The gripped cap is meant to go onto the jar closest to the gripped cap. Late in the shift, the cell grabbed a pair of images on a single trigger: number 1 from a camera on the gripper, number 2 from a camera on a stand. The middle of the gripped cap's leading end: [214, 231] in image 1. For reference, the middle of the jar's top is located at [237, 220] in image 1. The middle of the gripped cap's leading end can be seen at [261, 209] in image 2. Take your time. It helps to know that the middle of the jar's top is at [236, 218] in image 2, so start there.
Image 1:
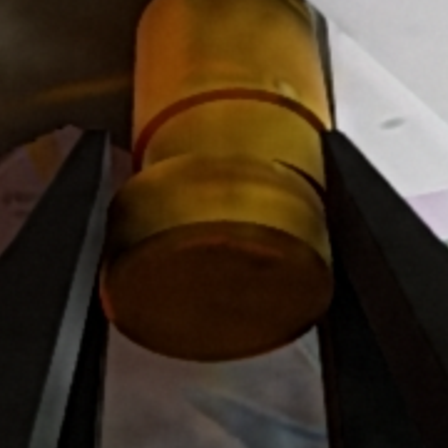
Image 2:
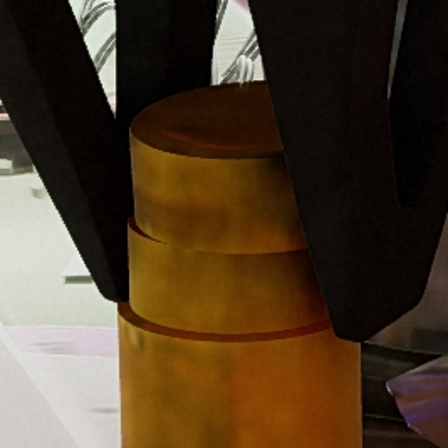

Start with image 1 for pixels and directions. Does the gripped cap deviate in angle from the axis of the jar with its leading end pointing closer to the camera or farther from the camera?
Farther
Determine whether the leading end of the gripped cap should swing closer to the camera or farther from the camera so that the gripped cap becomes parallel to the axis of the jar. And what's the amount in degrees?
Closer, 4 degrees
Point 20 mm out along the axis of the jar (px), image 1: [244, 355]
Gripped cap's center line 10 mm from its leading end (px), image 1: [217, 293]
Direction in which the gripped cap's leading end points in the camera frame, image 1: [-0.02, -0.71, 0.70]
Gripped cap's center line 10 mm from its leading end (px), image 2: [256, 125]
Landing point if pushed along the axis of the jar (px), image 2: [262, 220]
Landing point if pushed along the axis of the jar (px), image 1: [214, 223]
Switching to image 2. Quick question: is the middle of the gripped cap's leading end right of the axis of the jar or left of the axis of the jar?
Right
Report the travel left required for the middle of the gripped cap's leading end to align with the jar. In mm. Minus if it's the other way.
2.9
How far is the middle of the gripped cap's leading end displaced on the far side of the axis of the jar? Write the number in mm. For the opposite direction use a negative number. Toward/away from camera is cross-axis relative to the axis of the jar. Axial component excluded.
-0.9
